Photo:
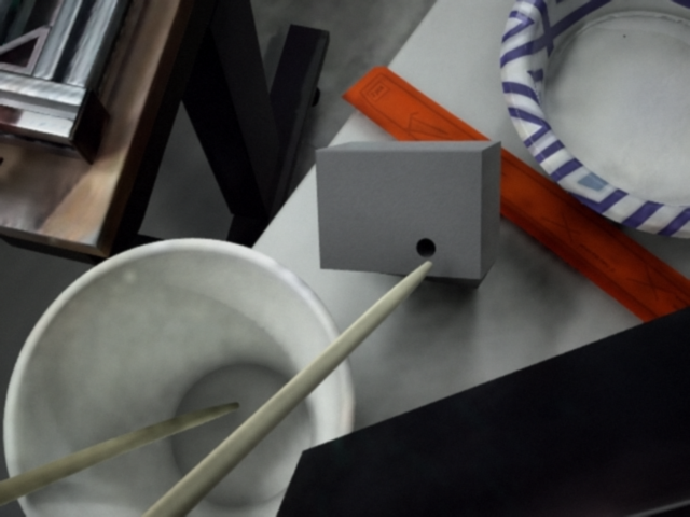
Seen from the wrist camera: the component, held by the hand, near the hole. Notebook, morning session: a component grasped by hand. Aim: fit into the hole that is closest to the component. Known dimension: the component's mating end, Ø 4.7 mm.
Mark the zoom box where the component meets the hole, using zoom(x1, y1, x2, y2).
zoom(360, 190, 470, 300)
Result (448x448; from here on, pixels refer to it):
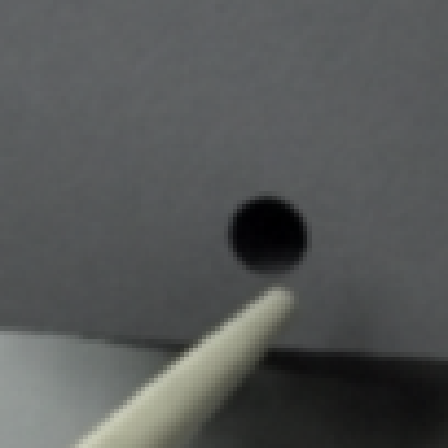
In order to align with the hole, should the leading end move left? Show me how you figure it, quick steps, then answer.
Leading end at (282, 304), hole at (268, 236)
Gap along the axis ≈ 8.6 mm
Pushed straight in, it lands at (309, 279)
Its miss has a component of 42.2 px right
Scale that way ≈ 12.05 px/mm
Offset = 42.2 / 12.05 = 3.5 mm
=> yes
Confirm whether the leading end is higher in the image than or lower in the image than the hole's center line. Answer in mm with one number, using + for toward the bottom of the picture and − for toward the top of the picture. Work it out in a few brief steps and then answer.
Leading end at (282, 304), hole at (268, 236)
Gap along the axis ≈ 8.6 mm
Pushed straight in, it lands at (309, 279)
Its miss has a component of 39.2 px toward the bottom of the picture
Scale that way ≈ 11.84 px/mm
Offset = 39.2 / 11.84 = 3.3 mm
=> 3.3
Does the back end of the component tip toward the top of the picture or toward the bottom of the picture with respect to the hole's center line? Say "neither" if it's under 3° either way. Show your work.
Leading end at (282, 304)
20 mm back along its center line: (188, 391)
If it were straight, that would be at (212, 369)
The difference has a component of 25.2 px toward the bottom of the picture
At about 13.14 px/mm, that's 25.2 / 13.14 = 1.9 mm
Its back end leans asin(1.9 / 20) = 5° that way, so its leading end points toward the top of the picture
=> down
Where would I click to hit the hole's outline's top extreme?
(269, 197)
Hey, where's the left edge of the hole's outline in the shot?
(229, 233)
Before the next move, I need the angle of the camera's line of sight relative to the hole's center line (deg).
20°
